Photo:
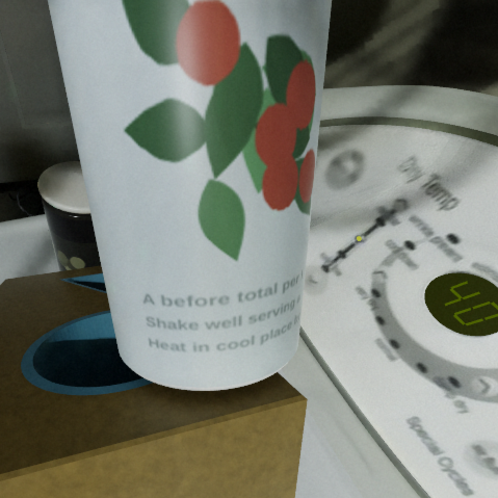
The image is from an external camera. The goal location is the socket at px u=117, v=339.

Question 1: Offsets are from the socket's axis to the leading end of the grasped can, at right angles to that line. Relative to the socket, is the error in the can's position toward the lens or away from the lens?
Toward the lens
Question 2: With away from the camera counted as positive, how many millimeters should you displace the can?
11.3 mm
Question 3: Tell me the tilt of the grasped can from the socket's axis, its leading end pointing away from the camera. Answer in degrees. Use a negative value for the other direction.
1
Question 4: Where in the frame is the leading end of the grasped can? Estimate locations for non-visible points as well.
(205, 342)
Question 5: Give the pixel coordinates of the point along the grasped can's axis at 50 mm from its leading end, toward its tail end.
(195, 80)
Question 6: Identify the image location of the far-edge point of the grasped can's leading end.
(192, 311)
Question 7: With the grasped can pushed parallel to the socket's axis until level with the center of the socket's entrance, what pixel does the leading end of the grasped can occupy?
(205, 348)
